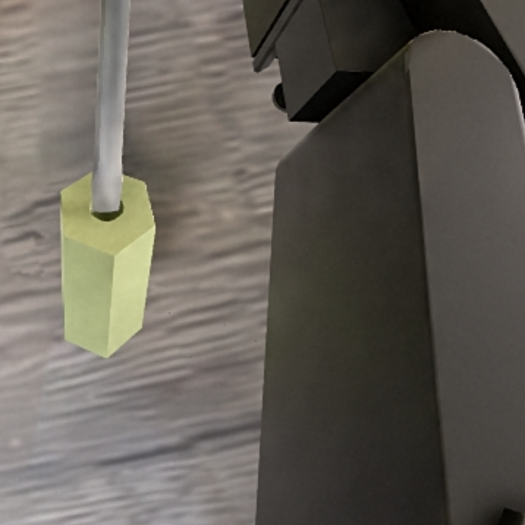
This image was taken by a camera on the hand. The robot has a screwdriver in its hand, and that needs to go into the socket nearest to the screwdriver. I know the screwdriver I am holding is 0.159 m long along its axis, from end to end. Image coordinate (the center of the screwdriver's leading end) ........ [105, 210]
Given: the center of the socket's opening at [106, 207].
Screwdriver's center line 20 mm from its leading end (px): [109, 123]
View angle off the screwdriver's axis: 53.8°
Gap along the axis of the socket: 1.2 mm
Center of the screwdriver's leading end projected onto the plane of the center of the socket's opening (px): [105, 214]
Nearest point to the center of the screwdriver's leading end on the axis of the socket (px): [107, 204]
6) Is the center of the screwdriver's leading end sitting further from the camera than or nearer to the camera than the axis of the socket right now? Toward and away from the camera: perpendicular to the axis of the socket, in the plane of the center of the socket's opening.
Nearer
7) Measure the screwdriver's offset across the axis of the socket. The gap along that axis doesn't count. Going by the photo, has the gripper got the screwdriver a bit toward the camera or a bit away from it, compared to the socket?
A bit toward the camera, 1.6 mm.
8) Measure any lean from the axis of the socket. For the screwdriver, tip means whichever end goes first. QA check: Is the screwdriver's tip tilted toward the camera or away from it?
The tip is tilted 18.6° toward the camera.
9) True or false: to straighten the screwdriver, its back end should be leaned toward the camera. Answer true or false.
true
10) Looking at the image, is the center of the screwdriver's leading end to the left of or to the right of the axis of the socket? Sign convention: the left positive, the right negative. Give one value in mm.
0.2
